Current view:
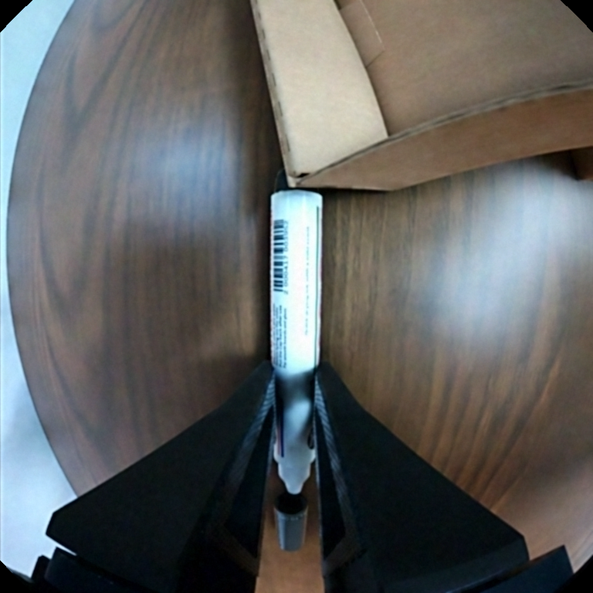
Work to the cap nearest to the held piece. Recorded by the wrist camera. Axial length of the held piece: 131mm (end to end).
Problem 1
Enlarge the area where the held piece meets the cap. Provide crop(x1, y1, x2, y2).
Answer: crop(250, 440, 350, 540)
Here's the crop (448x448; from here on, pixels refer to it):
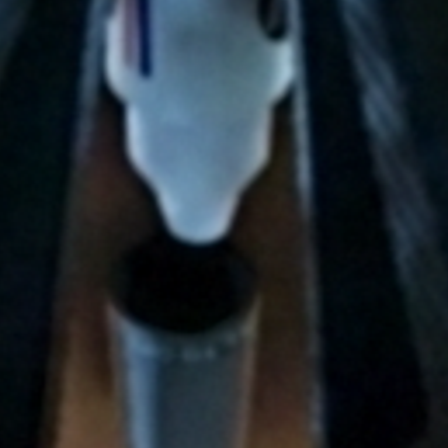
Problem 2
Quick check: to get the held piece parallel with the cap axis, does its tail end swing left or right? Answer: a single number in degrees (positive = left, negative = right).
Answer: 0
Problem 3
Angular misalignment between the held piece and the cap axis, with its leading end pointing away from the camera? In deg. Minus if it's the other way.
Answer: -1
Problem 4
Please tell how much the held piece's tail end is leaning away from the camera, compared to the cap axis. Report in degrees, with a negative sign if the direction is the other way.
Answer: 1
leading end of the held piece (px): x=198, y=262
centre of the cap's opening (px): x=182, y=281
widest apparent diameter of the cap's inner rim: 133 px
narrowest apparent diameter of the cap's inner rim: 94 px
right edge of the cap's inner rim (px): x=249, y=281
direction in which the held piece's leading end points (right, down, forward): [-0.01, 0.99, 0.13]
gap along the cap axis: 4.0 mm
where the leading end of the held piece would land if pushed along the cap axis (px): x=197, y=284
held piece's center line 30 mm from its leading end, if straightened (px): x=200, y=49
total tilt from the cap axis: 1 deg
